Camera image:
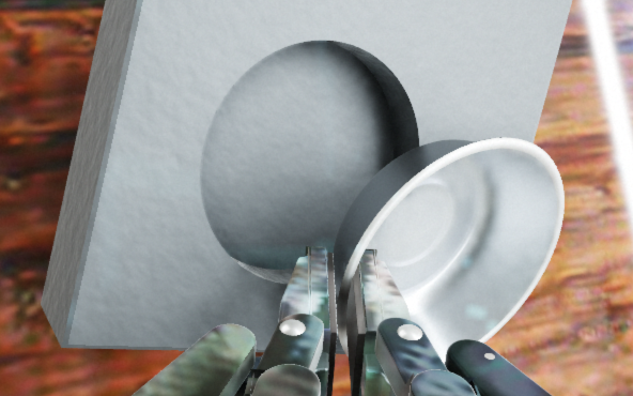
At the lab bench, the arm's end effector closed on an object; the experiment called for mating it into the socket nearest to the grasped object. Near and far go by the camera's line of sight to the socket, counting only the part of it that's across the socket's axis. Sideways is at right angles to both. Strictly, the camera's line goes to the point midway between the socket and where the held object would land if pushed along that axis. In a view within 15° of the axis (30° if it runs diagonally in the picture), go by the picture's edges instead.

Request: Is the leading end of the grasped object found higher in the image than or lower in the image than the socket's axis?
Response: lower
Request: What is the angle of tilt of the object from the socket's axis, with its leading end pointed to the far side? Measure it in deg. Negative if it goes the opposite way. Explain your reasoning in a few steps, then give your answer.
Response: Leading end at (412, 225)
20 mm back along its center line: (455, 263)
If it were straight, that would be at (456, 246)
The difference has a component of 8.4 px to the far side
At about 2.72 px/mm, that's 8.4 / 2.72 = 3.1 mm
Its rear end leans asin(3.1 / 20) = 9° that way, so its leading end points to the near side
Final answer: -9
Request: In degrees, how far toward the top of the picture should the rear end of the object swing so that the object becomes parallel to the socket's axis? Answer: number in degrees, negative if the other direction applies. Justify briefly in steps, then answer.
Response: Leading end at (412, 225)
20 mm back along its center line: (455, 263)
If it were straight, that would be at (456, 246)
The difference has a component of 16.5 px toward the bottom of the picture
At about 3.72 px/mm, that's 16.5 / 3.72 = 4.4 mm
Its rear end leans asin(4.4 / 20) = 13° that way, so its leading end points toward the top of the picture
Final answer: +13
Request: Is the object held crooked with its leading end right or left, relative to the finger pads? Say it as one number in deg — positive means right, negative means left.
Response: -29
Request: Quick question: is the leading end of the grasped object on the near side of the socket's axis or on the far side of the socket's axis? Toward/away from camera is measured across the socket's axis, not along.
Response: far side
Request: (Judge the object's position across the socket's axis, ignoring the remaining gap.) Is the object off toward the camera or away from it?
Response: away
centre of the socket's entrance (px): (318, 166)
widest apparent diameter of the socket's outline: 250 px
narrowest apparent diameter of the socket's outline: 212 px
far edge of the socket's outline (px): (406, 206)
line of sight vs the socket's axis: 32°
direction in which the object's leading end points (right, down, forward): [-0.51, -0.46, 0.72]
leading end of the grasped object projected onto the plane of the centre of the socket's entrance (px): (397, 218)
